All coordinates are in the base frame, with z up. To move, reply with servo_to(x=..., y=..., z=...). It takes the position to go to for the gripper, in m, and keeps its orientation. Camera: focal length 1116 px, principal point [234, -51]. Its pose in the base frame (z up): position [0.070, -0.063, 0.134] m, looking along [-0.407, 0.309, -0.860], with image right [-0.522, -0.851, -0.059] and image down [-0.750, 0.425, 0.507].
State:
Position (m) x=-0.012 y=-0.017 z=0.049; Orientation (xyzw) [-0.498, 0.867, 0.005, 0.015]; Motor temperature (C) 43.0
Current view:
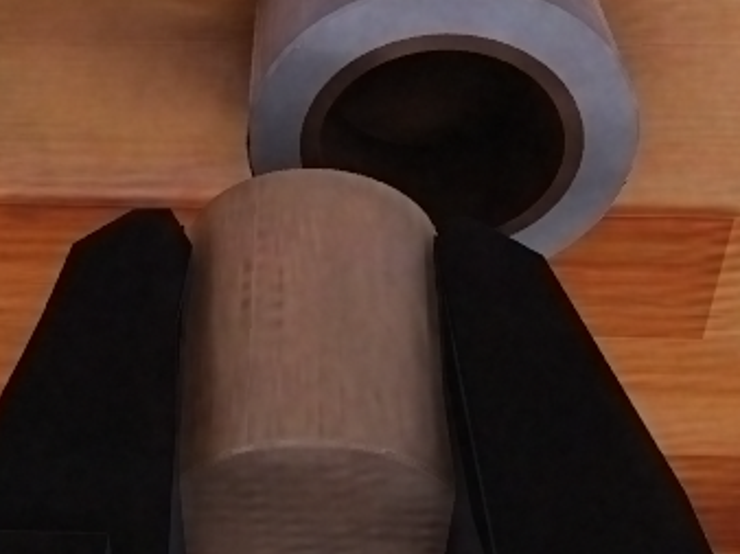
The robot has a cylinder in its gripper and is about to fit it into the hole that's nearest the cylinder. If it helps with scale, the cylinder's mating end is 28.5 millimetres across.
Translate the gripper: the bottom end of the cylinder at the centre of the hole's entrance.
servo_to(x=-0.020, y=-0.031, z=0.032)
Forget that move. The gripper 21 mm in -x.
servo_to(x=-0.033, y=-0.017, z=0.049)
